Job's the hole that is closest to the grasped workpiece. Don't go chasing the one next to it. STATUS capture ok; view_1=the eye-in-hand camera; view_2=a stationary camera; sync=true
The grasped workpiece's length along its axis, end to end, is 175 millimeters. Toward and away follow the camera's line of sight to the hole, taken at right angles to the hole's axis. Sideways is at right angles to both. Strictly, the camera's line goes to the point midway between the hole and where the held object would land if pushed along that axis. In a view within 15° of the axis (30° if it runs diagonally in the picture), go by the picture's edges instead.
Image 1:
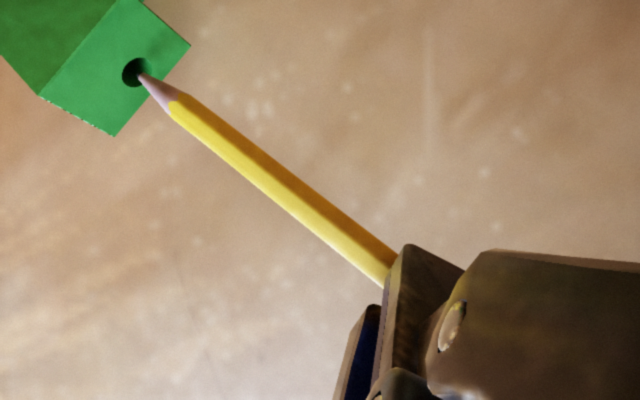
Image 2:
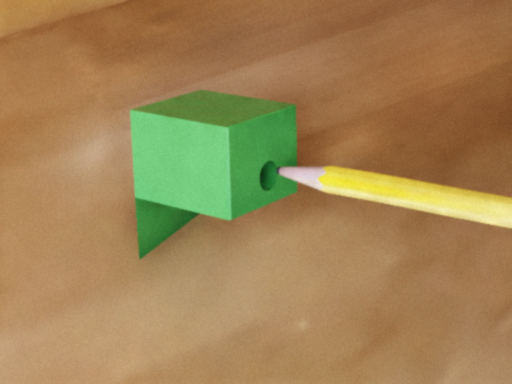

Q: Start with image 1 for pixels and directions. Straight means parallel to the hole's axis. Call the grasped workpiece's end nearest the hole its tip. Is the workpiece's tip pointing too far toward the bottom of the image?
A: Yes
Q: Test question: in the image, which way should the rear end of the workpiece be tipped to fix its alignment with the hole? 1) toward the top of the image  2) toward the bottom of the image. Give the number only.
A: 2
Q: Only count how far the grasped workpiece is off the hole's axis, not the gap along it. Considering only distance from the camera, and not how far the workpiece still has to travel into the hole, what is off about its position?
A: It is too close to the camera
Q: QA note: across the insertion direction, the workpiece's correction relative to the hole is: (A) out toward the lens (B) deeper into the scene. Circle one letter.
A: B
